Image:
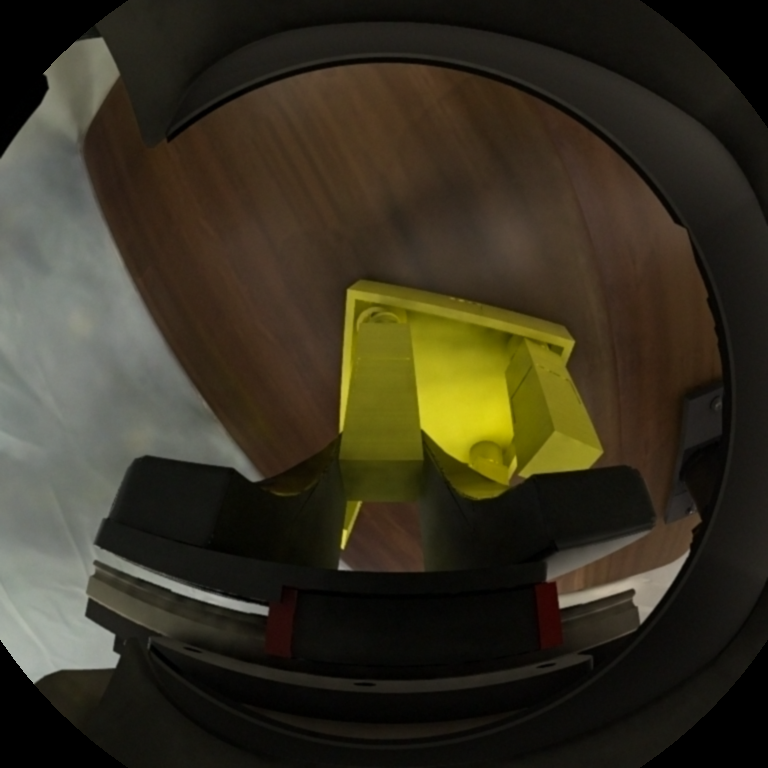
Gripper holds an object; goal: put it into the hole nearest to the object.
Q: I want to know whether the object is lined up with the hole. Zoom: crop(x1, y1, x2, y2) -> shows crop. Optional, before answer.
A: crop(310, 260, 440, 390)
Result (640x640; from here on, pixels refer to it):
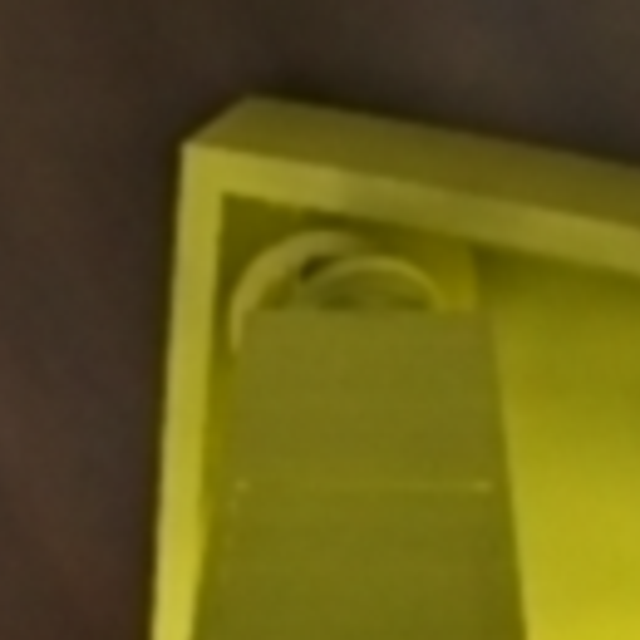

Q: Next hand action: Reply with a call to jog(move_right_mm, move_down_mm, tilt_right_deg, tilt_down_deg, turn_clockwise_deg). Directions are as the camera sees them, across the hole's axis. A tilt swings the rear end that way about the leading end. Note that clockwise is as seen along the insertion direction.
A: jog(-6.7, 5.9, -13, -7, 0)

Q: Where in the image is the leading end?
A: (371, 315)

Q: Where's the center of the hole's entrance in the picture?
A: (335, 336)

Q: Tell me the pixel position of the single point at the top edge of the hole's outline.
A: (334, 254)

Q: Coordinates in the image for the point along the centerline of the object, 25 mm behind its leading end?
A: (369, 410)

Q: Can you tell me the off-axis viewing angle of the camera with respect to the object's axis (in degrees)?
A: 29

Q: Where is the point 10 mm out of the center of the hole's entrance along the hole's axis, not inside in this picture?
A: (316, 362)

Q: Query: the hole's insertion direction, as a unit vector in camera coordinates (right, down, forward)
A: [0.24, -0.51, 0.82]

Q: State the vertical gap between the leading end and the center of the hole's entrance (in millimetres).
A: 6

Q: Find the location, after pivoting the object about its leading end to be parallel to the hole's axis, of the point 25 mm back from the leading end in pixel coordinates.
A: (323, 385)

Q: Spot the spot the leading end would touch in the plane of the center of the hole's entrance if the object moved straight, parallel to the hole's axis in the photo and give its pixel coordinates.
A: (380, 302)
